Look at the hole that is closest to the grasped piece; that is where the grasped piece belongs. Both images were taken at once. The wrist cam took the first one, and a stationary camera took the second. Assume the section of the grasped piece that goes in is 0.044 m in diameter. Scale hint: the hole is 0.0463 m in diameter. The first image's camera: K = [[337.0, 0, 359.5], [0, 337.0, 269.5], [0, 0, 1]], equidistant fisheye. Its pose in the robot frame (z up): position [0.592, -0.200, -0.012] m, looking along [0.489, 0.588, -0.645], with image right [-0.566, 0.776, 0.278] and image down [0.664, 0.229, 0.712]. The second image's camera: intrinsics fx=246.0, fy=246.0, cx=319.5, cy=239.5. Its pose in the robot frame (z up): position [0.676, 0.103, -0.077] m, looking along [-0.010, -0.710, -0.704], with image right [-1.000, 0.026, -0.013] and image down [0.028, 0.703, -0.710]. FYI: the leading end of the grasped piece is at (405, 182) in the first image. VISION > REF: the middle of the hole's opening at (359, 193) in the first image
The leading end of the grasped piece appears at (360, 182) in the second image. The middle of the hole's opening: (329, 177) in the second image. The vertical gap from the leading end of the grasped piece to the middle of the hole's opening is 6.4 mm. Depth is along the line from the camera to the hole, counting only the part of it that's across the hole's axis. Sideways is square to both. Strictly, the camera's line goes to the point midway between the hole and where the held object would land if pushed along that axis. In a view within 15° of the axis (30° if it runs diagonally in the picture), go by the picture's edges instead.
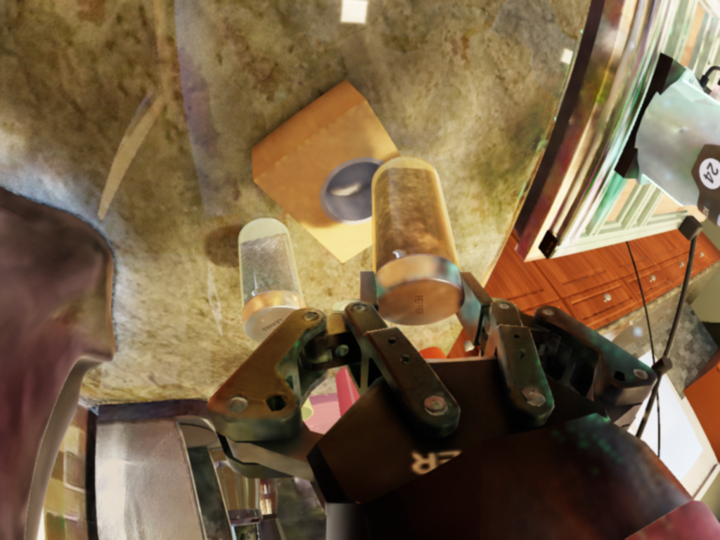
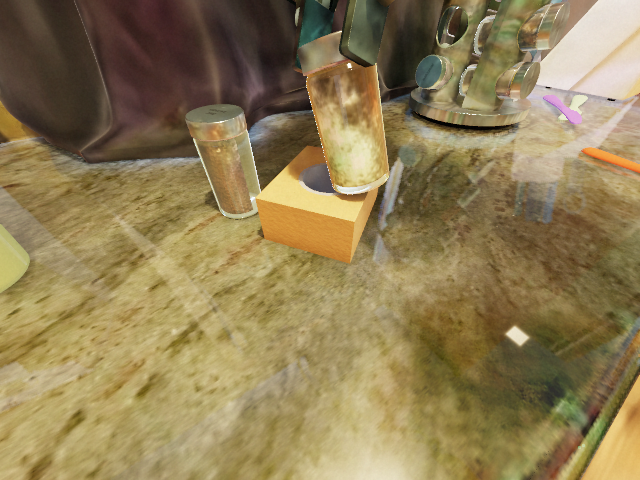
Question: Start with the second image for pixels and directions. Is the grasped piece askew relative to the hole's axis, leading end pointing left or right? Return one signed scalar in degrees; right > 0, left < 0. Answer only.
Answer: 16

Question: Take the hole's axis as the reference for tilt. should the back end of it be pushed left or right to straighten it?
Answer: right

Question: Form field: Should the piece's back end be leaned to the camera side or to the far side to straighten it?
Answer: The back end should be leaned 9° to the camera side.

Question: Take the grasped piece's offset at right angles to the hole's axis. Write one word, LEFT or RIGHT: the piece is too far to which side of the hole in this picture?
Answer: RIGHT

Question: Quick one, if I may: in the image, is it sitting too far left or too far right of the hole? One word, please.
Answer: right

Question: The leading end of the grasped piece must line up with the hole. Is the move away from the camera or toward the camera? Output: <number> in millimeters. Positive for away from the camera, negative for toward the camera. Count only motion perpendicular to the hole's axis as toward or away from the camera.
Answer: 16
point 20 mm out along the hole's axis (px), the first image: (368, 210)
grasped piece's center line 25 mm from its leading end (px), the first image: (408, 208)
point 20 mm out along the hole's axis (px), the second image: (330, 155)
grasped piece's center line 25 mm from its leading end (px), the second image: (354, 150)
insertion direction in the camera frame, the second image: [0.01, 0.71, 0.70]
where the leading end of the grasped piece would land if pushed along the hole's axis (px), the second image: (359, 189)
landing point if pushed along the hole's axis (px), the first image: (401, 177)
